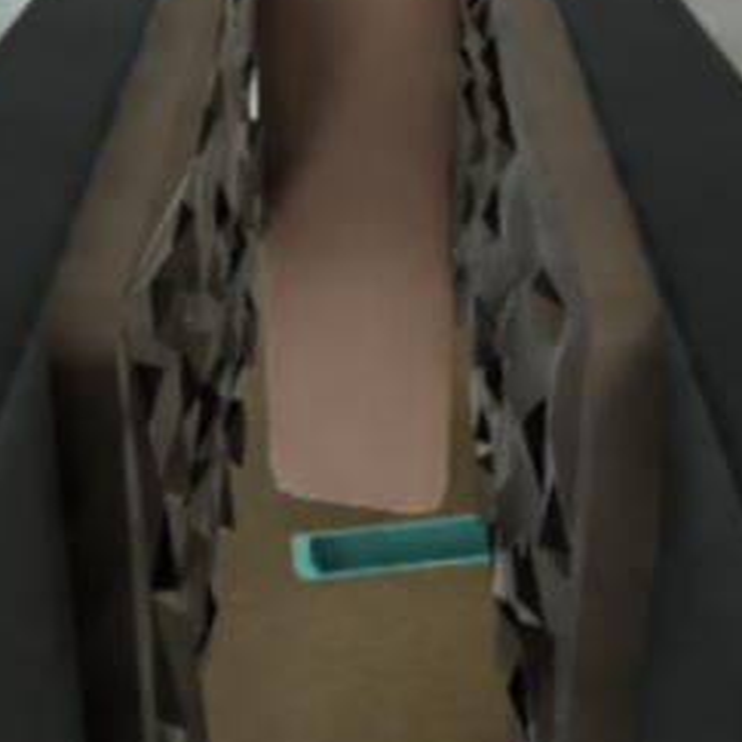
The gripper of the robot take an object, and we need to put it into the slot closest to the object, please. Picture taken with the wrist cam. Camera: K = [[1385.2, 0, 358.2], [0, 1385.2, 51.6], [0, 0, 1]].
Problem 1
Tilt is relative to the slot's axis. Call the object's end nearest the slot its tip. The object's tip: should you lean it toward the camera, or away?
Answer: away

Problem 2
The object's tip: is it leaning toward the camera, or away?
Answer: toward

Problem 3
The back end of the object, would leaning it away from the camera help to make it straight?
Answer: No

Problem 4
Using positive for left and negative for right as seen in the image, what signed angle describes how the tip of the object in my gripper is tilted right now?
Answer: 11.1°

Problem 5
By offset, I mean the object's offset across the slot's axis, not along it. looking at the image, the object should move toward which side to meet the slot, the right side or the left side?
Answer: the right side

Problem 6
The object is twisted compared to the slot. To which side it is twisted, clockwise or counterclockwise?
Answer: Clockwise

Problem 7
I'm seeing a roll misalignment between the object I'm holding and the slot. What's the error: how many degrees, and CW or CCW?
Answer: 9.2° CW

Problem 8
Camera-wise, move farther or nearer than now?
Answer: Farther

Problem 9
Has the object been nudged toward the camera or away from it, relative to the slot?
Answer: Toward it

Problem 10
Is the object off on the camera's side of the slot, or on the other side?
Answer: the camera's side

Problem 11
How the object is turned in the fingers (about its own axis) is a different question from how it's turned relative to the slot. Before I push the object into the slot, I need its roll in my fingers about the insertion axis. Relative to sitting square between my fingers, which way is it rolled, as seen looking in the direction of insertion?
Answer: Clockwise

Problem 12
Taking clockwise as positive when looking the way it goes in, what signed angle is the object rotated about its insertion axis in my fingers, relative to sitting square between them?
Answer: 11.0°

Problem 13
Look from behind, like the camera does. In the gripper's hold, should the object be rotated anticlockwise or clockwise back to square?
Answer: It should be rotated anticlockwise by 11.0 degrees.
